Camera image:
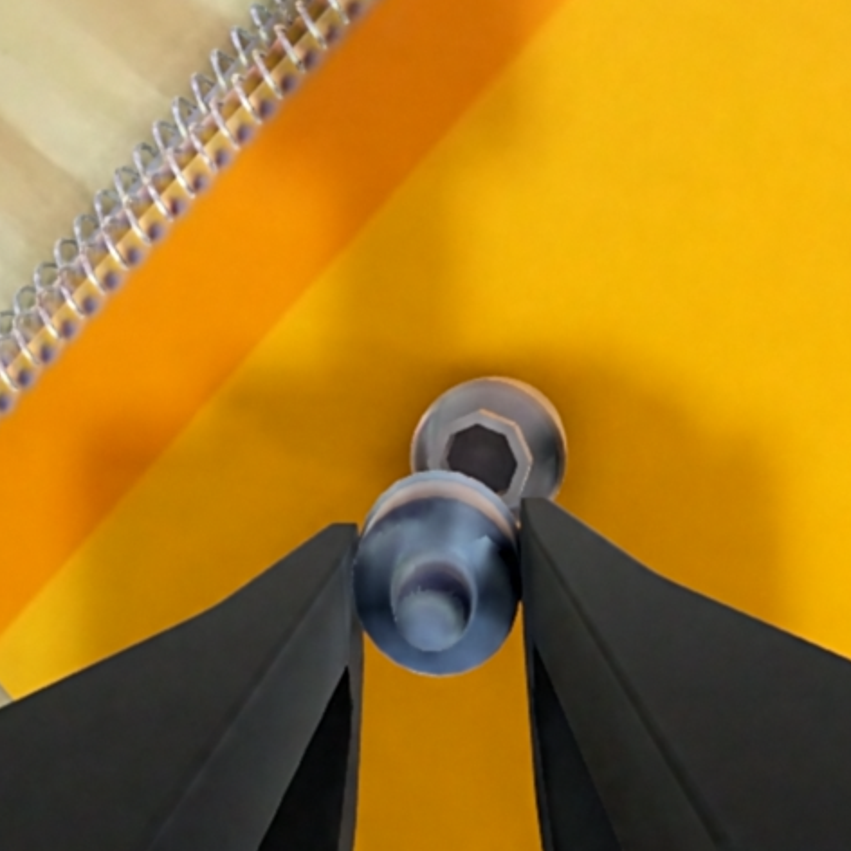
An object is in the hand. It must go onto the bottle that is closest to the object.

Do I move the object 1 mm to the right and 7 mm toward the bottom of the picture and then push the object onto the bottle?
No. That move goes the wrong way. Tilt the object's rear end 4.7° to the left and 3.6° toward the top of the picture, pivoting on its leading end. Move the object 1 mm to the right and 7 mm toward the top of the picture. Then slide it straight on.
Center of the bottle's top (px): (478, 463)
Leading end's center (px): (442, 556)
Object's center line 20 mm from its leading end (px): (434, 609)
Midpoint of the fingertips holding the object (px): (440, 571)
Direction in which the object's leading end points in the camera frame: [0.10, 0.13, 0.99]
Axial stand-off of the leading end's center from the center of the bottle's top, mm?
Unclear when looking along the axis: roughly 17 to 33 mm. A side view would settle it.
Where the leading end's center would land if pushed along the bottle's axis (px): (469, 520)
